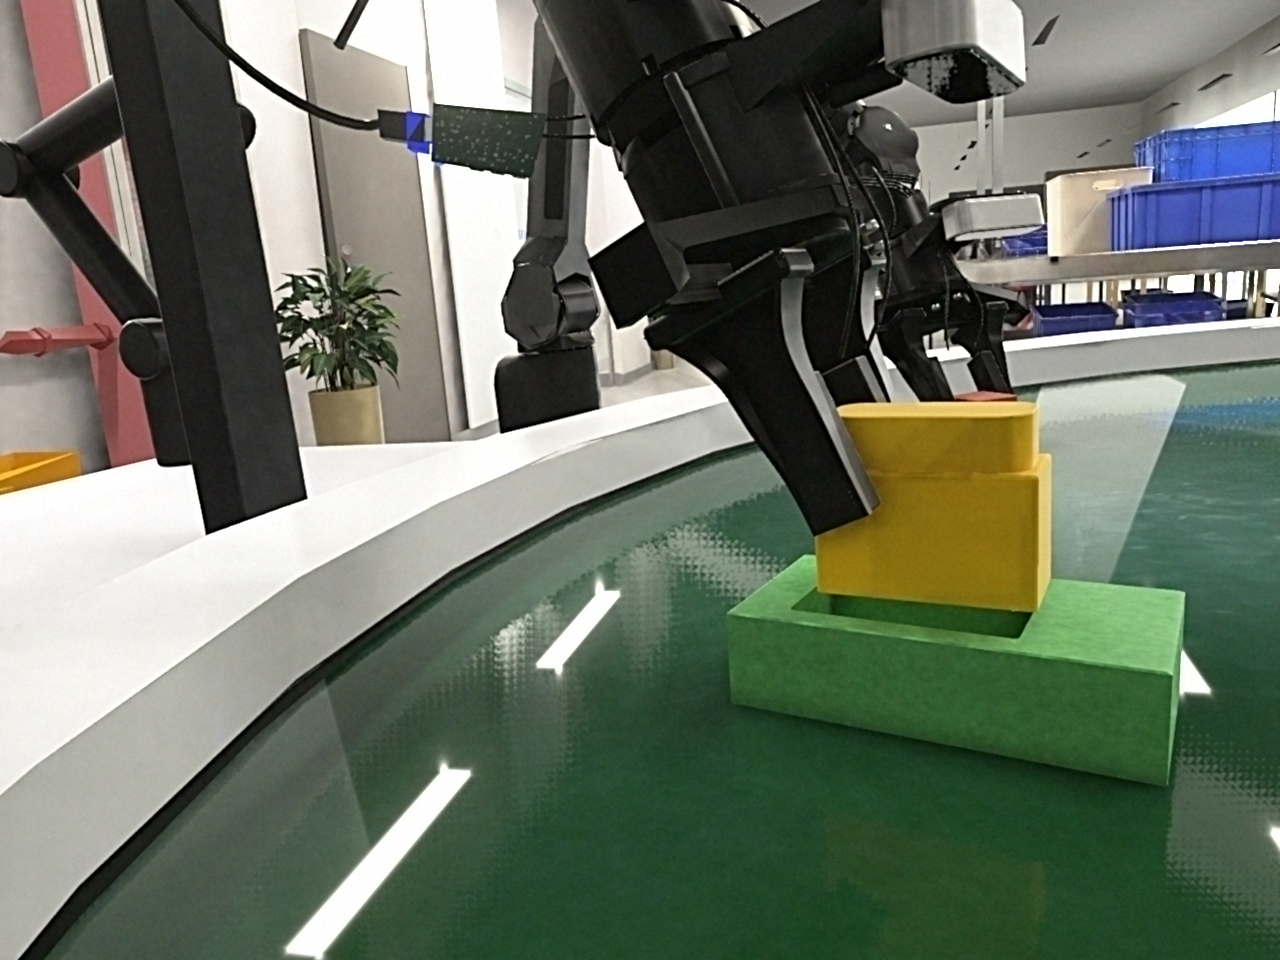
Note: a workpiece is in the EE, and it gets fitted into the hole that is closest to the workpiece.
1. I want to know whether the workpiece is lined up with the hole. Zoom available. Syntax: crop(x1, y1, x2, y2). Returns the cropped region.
crop(690, 280, 1180, 770)
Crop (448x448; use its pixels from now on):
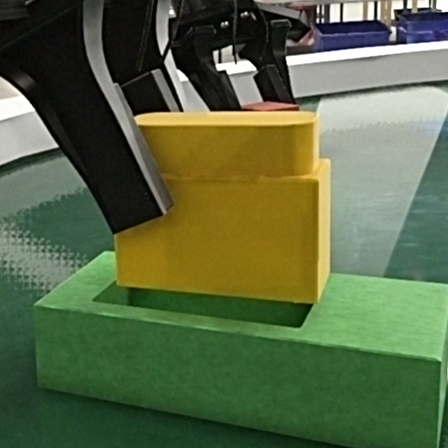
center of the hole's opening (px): [204, 295]
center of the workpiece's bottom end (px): [221, 279]
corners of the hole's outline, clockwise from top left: [90, 301], [127, 269], [321, 290], [300, 328]
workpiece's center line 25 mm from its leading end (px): [220, 206]
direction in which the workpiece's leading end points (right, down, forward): [0.08, 0.97, 0.21]
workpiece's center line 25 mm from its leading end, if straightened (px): [221, 206]
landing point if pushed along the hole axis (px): [222, 298]
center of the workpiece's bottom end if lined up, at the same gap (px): [204, 277]
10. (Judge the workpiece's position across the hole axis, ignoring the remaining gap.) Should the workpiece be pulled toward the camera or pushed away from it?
pushed
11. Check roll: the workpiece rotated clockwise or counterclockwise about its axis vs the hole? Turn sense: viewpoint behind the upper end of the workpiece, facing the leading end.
counterclockwise
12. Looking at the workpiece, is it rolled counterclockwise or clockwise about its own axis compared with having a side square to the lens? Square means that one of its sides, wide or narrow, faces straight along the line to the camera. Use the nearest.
clockwise
